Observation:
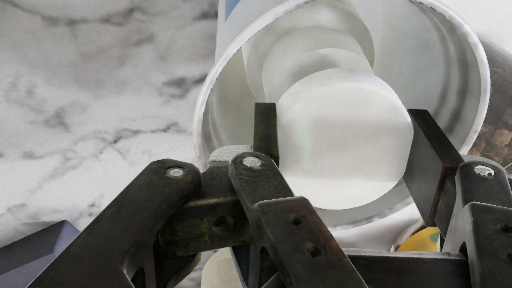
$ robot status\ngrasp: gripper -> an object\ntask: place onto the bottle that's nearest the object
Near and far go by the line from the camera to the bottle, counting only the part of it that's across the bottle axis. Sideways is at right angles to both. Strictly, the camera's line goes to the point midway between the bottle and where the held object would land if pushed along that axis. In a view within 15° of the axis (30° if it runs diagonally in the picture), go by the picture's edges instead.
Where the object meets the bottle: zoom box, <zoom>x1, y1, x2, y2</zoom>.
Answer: <zoom>220, 0, 480, 260</zoom>
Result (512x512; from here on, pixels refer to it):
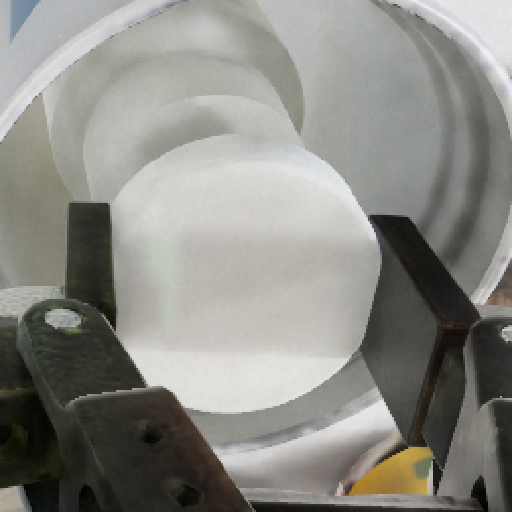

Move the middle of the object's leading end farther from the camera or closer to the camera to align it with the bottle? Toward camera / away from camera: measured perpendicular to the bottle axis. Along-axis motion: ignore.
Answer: Closer

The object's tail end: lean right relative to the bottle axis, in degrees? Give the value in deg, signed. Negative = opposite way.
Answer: -1

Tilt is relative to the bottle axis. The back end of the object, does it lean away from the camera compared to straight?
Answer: No

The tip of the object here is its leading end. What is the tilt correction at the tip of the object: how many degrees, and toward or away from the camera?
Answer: 12° toward the camera
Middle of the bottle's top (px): (201, 193)
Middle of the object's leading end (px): (228, 261)
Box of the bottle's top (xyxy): [92, 95, 309, 279]
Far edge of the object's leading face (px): (267, 366)
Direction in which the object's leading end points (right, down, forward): [-0.02, -0.47, 0.88]
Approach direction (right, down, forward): [-0.10, -0.63, 0.77]
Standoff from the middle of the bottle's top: 17.5 mm
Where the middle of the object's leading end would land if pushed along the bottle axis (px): (207, 204)
